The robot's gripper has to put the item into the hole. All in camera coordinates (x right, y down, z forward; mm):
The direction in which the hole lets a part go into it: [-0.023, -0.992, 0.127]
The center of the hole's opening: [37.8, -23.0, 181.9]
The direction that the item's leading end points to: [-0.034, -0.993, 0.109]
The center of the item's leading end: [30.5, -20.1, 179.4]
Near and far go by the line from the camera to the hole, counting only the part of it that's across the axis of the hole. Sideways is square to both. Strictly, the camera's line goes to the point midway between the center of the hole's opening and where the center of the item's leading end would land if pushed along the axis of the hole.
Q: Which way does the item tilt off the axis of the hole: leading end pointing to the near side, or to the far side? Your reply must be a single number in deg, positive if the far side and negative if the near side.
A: -1.1

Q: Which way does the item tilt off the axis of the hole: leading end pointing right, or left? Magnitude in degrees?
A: 0.4° left

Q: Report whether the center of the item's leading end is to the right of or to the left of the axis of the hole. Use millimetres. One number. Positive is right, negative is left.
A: -6.9
